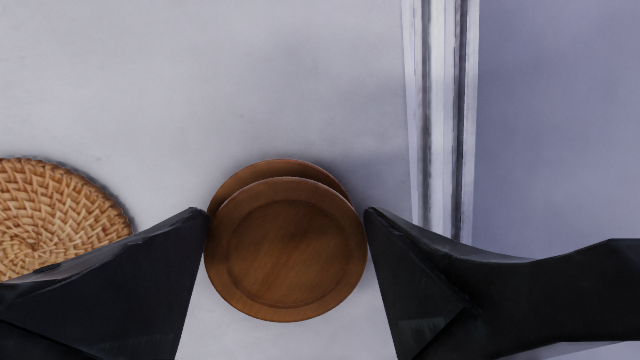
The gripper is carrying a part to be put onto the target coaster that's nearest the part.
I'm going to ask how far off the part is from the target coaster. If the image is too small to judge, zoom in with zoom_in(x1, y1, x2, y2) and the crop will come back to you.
zoom_in(160, 60, 460, 360)
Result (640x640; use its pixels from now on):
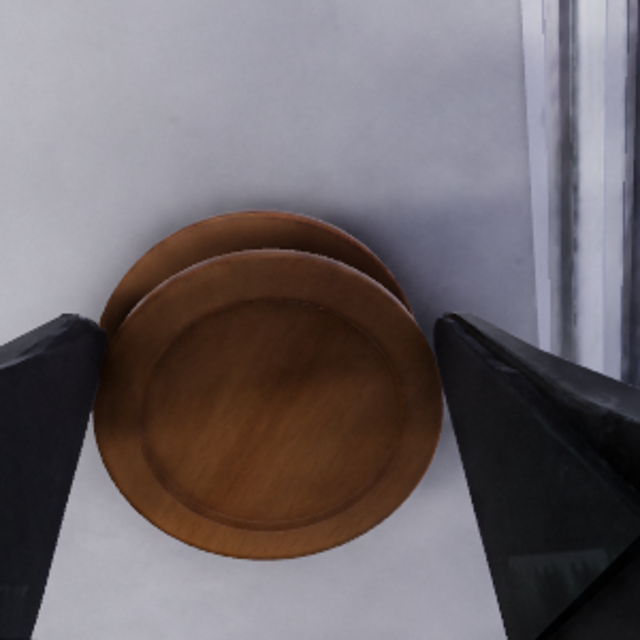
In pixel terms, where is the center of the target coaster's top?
x=261, y=374
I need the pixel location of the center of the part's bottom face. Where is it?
x=273, y=407
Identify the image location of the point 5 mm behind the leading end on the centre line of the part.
x=273, y=417
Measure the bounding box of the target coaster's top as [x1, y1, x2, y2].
[92, 214, 418, 509]
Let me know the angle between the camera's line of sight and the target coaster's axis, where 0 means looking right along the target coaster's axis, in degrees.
27.3°
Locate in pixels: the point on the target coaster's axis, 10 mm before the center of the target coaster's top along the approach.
x=260, y=391
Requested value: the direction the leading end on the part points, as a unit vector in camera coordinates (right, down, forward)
[-0.10, -0.31, 0.95]
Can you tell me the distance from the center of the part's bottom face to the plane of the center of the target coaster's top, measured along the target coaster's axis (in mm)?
7 mm
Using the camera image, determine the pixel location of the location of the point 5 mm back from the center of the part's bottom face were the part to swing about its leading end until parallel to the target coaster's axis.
x=273, y=417
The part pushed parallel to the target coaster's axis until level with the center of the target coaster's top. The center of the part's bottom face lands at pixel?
x=274, y=394
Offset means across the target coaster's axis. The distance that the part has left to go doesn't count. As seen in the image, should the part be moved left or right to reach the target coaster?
Left
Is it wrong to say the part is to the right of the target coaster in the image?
No
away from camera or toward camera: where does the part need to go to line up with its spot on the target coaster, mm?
toward camera, 6 mm
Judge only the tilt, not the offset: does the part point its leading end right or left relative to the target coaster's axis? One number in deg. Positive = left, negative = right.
0.3
